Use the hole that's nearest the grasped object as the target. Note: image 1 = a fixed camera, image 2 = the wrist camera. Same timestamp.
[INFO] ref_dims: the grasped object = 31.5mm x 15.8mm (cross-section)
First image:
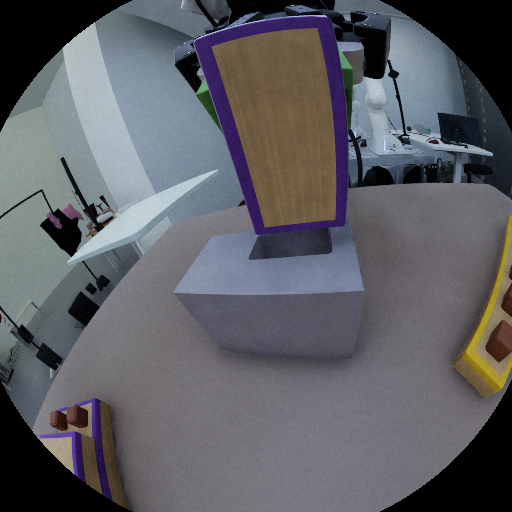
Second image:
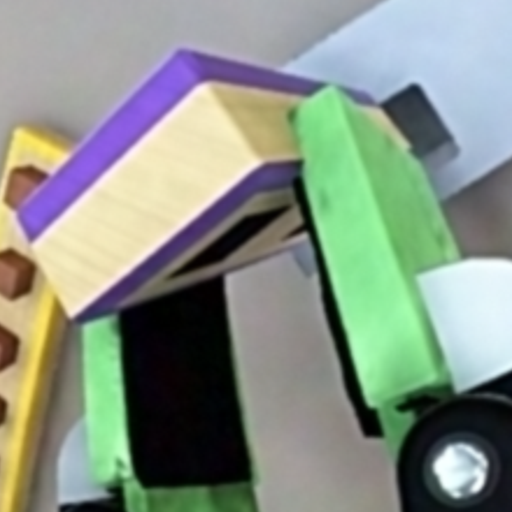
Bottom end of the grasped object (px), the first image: (299, 218)
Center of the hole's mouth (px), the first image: (290, 243)
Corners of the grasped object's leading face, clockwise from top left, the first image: (258, 211), (335, 202), (346, 228), (255, 237)
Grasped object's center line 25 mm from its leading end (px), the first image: (290, 153)
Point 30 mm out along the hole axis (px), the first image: (271, 174)
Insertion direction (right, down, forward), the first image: [0.30, 0.77, 0.56]
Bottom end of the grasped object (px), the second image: (330, 171)
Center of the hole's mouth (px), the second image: (371, 159)
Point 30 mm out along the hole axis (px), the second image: (354, 182)
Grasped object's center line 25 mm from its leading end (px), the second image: (275, 179)
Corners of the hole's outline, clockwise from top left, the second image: (281, 163), (416, 79), (463, 153), (326, 235)
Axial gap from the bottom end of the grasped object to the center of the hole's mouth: 12.6 mm
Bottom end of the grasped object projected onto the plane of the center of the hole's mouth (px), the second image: (339, 162)
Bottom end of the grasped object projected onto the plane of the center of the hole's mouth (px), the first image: (304, 245)
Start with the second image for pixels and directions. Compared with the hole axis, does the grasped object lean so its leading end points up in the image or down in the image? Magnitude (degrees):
5° down
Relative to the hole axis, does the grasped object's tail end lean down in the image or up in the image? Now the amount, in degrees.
5° up
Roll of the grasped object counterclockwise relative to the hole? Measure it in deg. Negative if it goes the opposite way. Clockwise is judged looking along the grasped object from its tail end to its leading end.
8
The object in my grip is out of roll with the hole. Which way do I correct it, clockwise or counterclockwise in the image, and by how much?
Clockwise, by 8°.
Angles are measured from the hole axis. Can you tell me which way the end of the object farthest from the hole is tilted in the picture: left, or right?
Left
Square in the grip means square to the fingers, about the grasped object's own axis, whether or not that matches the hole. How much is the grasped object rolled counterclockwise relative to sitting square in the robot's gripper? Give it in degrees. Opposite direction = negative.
9
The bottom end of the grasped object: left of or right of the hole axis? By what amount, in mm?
6.8 mm left
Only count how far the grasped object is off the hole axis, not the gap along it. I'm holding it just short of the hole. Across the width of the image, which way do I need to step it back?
To the right.
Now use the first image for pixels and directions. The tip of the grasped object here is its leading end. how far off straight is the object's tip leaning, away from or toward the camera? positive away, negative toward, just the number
+11°
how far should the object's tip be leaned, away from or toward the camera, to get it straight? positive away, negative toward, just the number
-11°
